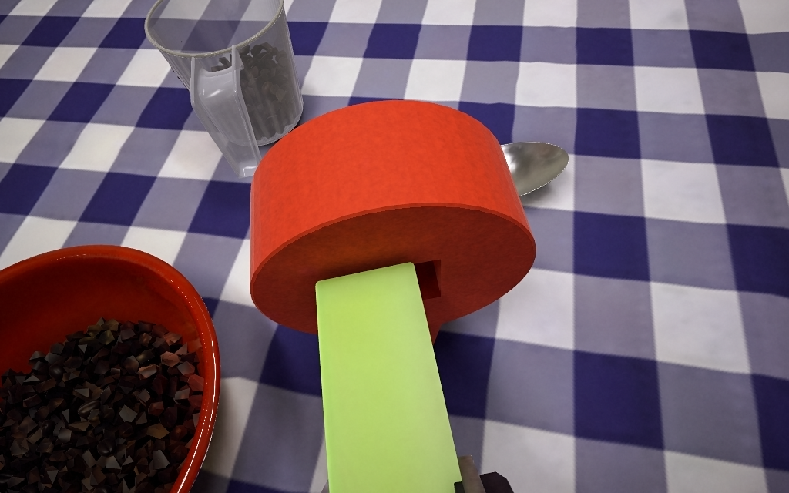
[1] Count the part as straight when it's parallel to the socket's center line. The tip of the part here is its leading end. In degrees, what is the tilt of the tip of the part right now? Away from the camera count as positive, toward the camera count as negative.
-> +5°

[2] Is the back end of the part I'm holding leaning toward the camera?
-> Yes.

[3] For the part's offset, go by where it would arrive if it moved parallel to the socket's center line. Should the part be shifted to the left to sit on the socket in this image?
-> No

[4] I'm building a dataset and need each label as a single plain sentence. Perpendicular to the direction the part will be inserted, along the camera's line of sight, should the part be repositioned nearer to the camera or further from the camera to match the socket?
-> It should be repositioned further from the camera.

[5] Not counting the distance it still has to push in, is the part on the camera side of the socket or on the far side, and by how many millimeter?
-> On the camera side, 6.9 mm.

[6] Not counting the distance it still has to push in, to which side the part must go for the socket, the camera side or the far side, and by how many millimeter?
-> To the far side, 6.9 mm.
